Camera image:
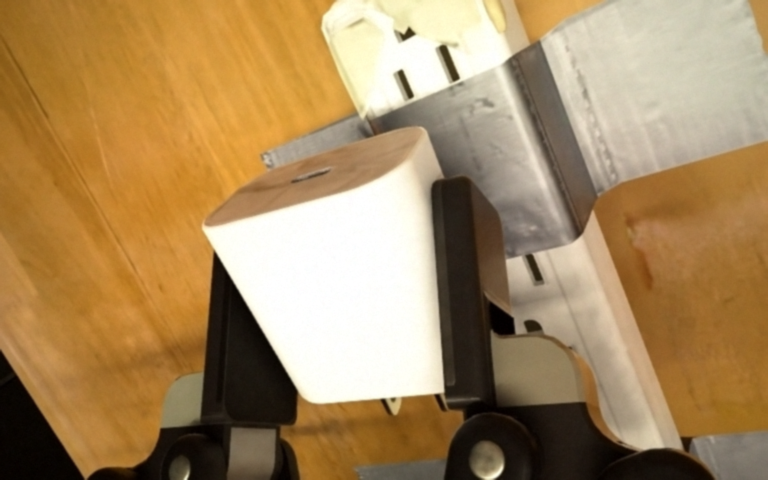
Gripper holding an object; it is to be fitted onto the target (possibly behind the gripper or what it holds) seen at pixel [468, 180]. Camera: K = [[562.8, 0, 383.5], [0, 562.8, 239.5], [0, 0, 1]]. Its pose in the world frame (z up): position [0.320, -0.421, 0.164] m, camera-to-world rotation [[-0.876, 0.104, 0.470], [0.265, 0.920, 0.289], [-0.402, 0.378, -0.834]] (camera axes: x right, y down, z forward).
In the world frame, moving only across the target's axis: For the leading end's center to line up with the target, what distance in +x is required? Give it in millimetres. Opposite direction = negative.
-11
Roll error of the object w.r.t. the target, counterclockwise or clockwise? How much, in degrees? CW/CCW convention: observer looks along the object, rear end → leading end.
clockwise, 6 degrees
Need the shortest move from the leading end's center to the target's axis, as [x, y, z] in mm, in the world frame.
[-10.8, -0.3, 0.0]
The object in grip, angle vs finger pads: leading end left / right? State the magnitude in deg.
0 degrees
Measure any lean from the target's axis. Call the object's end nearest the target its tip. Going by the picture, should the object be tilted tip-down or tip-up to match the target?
tip-down
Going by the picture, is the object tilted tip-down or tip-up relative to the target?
tip-up
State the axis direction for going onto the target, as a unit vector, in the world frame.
[0.00, 0.00, -1.00]
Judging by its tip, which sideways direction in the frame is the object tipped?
Left
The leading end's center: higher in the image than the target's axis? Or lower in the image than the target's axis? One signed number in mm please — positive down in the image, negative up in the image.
3
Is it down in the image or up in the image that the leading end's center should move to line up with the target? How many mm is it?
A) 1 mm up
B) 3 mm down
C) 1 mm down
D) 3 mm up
D
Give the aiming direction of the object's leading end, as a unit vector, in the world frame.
[0.09, -0.16, -0.98]
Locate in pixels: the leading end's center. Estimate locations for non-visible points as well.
[377, 234]
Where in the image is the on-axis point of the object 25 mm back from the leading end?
[337, 304]
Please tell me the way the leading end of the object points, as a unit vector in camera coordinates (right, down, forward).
[0.28, -0.51, 0.82]
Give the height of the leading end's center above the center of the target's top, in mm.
33 mm
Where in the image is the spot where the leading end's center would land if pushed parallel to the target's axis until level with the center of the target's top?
[429, 187]
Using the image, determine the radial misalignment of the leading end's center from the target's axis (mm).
11 mm
